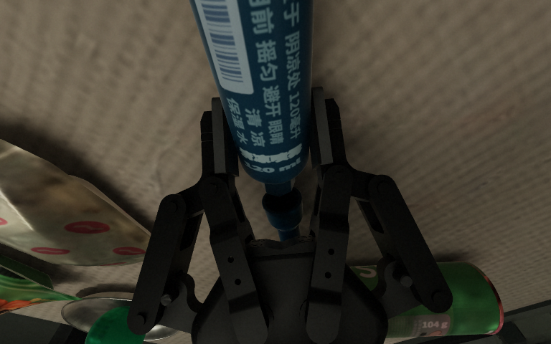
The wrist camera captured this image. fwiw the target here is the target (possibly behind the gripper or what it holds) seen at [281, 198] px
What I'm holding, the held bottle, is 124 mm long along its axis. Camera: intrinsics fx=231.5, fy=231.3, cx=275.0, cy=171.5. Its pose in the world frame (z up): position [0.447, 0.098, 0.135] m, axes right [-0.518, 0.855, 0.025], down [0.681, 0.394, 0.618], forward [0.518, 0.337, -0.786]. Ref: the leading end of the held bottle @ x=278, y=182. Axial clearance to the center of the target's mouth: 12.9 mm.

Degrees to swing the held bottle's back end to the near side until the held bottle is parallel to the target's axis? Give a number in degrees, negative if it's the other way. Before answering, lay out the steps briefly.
If it were straight, the held bottle would be seen about 50° from end-on
It's seen about 36° from end-on
Its back end leans 50 - 36 = 14° to the near side, so its leading end points to the far side
Final answer: -14
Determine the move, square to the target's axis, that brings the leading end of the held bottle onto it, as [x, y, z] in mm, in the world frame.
[0.0, 0.0, 2.3]
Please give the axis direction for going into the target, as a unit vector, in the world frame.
[0.75, 0.66, 0.00]
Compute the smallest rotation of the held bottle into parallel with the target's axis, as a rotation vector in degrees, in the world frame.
[9, -10, 4]
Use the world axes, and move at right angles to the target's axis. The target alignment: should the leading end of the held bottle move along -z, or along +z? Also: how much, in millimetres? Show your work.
Move right ≈ -0.2 mm, along [-0.66, 0.75, -0.11]
Move to the far side ≈ -2.3 mm, along [0.07, -0.08, -0.99]
z: -0.2 × -0.11 + -2.3 × -0.99 = 2.3 mm
Final answer: +z, 2.3 mm
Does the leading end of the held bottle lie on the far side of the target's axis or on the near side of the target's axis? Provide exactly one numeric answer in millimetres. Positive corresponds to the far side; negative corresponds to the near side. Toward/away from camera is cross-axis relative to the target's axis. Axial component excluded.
2.3
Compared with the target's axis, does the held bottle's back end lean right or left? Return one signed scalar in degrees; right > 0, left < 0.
3
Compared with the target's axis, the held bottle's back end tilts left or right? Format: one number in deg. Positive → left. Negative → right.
-3
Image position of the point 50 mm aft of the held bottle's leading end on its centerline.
x=270, y=123
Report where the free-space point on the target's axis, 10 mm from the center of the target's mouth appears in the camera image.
x=279, y=188
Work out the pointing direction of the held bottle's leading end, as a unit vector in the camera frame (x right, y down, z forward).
[0.09, 0.62, 0.78]
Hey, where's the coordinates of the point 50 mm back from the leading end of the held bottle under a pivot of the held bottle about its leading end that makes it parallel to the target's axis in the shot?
x=262, y=112
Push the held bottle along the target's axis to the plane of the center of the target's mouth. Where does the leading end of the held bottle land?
x=281, y=196
